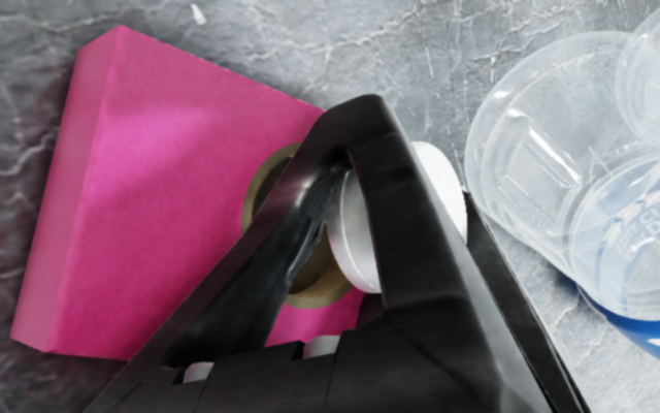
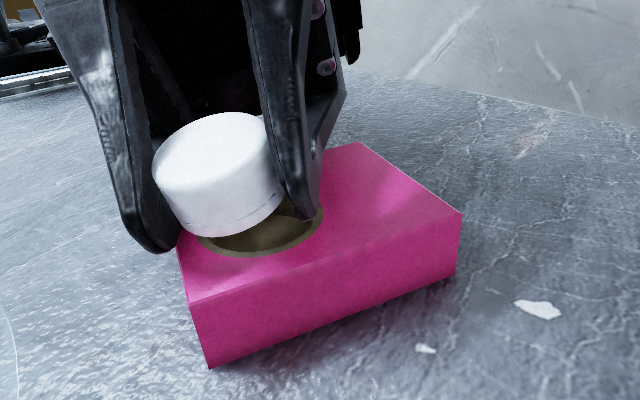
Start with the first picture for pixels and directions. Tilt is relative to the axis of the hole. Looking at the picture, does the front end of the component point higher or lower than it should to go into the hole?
lower
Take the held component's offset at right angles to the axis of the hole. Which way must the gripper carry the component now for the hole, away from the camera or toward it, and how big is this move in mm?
Toward the camera, 6.7 mm.
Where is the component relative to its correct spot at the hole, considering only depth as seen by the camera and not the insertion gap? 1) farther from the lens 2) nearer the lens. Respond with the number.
1
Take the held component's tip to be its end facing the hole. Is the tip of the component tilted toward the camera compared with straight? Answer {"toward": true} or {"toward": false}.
{"toward": true}
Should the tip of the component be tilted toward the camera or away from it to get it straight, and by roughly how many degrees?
Away from the camera, 14°
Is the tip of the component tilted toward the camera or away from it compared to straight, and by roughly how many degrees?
Toward the camera, 14°
